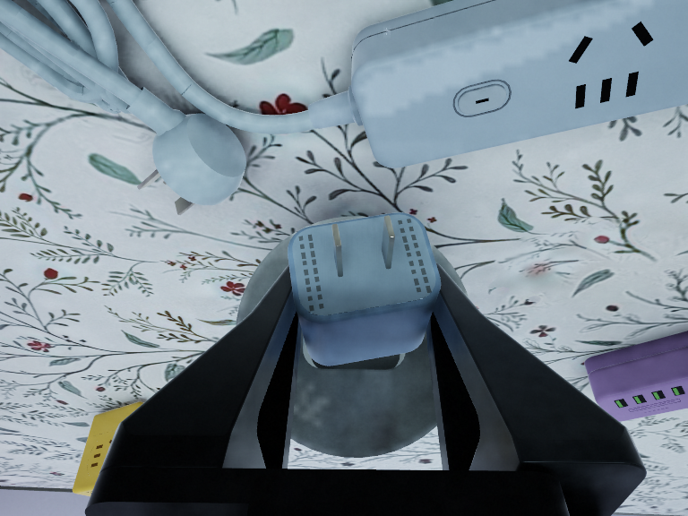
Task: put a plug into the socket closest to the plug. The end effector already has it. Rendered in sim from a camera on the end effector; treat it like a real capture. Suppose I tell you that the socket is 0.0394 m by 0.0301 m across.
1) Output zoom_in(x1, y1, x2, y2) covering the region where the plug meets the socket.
zoom_in(240, 200, 450, 410)
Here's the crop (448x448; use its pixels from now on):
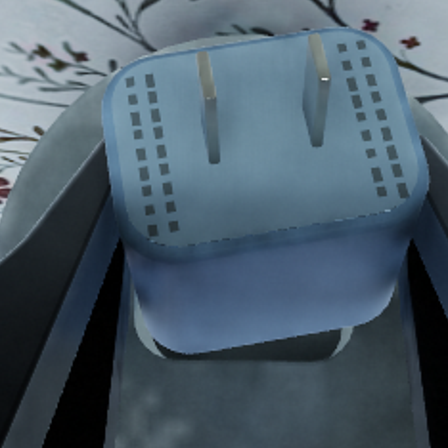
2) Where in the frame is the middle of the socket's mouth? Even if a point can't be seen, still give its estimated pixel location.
[244, 275]
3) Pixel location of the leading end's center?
[259, 252]
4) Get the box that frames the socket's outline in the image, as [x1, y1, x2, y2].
[132, 193, 355, 362]
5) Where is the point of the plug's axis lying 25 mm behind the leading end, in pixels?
[260, 182]
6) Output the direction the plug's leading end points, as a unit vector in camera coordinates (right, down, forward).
[0.02, 0.49, 0.87]
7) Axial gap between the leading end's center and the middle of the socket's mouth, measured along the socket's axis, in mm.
Hard to tell when looking along the axis: about 22 to 42 mm. A side view would help.
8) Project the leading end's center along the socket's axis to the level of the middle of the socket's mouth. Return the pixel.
[259, 273]
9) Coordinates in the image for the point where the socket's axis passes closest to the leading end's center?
[241, 255]
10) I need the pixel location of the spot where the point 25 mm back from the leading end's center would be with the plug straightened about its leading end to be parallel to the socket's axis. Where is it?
[259, 227]
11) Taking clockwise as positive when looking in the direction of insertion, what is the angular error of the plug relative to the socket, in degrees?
-11°
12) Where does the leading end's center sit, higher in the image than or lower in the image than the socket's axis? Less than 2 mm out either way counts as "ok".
ok
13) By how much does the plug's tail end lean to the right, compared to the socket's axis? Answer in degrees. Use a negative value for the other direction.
+1
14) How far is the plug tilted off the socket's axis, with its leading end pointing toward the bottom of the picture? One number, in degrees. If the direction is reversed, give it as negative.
+14
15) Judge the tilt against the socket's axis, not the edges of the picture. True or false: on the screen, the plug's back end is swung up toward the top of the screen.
True
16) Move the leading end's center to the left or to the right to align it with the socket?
Left
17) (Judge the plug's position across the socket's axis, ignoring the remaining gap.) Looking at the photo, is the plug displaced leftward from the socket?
No
